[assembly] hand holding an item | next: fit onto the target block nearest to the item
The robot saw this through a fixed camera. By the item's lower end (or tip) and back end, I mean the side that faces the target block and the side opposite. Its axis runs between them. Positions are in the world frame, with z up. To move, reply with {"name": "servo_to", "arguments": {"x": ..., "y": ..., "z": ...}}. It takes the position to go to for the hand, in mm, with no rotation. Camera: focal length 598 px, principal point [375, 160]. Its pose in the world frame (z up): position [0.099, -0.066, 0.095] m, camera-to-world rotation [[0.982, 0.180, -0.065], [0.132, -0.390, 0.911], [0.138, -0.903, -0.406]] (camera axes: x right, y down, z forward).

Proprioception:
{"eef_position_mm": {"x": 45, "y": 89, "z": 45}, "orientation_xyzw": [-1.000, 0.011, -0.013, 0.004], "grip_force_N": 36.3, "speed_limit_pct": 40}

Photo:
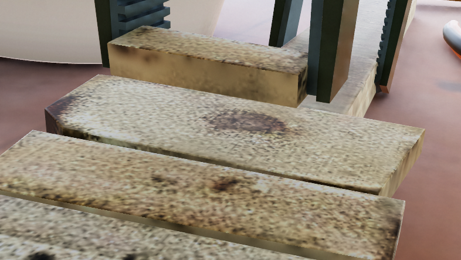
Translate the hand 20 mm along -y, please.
{"name": "servo_to", "arguments": {"x": 45, "y": 69, "z": 45}}

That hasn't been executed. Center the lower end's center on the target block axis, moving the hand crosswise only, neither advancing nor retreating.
{"name": "servo_to", "arguments": {"x": 48, "y": 97, "z": 45}}
